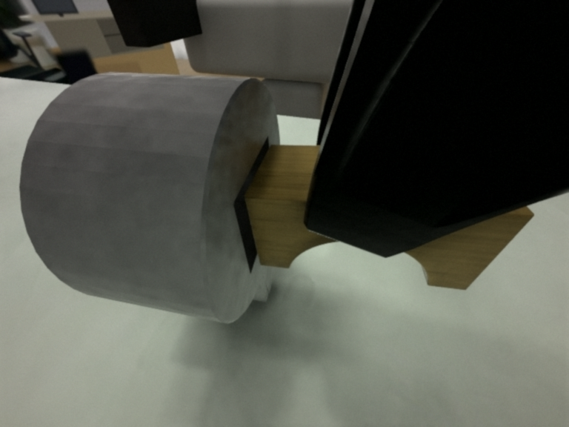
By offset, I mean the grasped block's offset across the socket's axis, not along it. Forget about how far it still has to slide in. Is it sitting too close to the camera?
No
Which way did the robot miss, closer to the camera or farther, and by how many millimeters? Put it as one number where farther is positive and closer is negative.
+2.8 mm
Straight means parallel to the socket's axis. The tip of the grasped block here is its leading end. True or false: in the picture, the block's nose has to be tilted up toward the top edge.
True
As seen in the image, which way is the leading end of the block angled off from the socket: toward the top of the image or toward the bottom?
bottom
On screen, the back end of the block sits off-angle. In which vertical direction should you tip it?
Down
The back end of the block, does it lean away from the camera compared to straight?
No
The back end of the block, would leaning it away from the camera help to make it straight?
Yes
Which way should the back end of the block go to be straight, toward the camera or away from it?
Away from the camera, by 2°.
